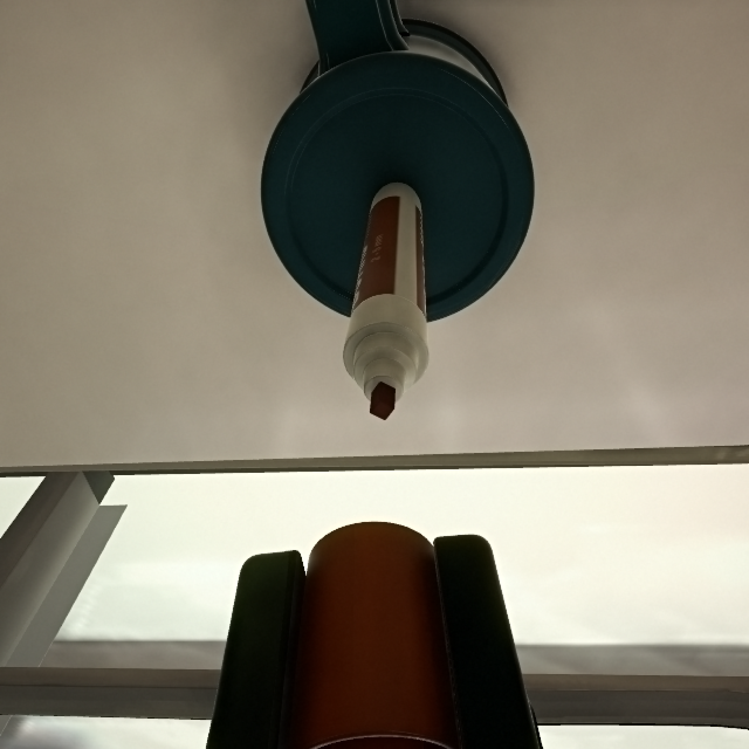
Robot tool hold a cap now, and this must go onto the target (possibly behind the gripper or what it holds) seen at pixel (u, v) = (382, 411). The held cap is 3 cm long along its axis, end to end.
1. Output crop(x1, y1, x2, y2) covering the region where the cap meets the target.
crop(180, 299, 630, 749)
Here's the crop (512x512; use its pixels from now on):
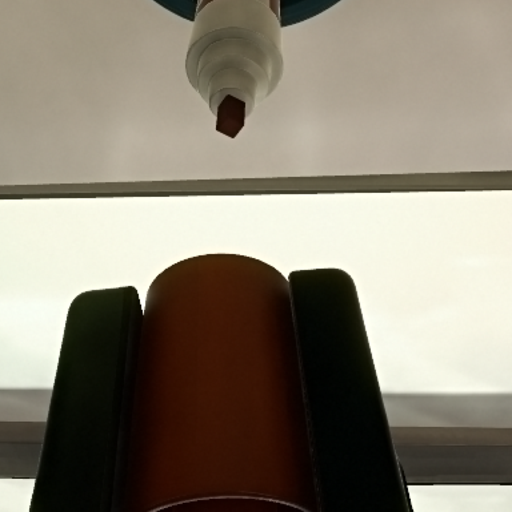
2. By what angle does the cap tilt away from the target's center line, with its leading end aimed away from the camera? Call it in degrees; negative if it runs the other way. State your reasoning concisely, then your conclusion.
Leading end at (219,299)
20 mm back along its center line: (223,472)
If it were straight, that would be at (207,470)
The difference has a component of 1.3 px away from the camera
At about 4.78 px/mm, that's 1.3 / 4.78 = 0.3 mm
Its rear end leans asin(0.3 / 20) = 1° that way, so its leading end points toward the camera
Answer: -1
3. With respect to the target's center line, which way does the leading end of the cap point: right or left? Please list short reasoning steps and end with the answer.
Leading end at (219,299)
20 mm back along its center line: (223,472)
If it were straight, that would be at (207,470)
The difference has a component of 16.1 px right
At about 10.15 px/mm, that's 16.1 / 10.15 = 1.6 mm
Its rear end leans asin(1.6 / 20) = 5° that way, so its leading end points left
Answer: left
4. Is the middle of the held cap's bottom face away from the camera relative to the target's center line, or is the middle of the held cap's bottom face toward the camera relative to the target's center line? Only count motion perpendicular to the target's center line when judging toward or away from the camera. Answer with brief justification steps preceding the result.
Leading end at (219,299), target at (229,128)
Gap along the axis ≈ 30.5 mm
Pushed straight on, it lands at (230,140)
Its miss has a component of 12.8 px away from the camera
Scale that way ≈ 4.8 px/mm
Offset = 12.8 / 4.8 = 2.7 mm
Answer: away
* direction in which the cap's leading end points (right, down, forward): [-0.02, -0.59, 0.81]
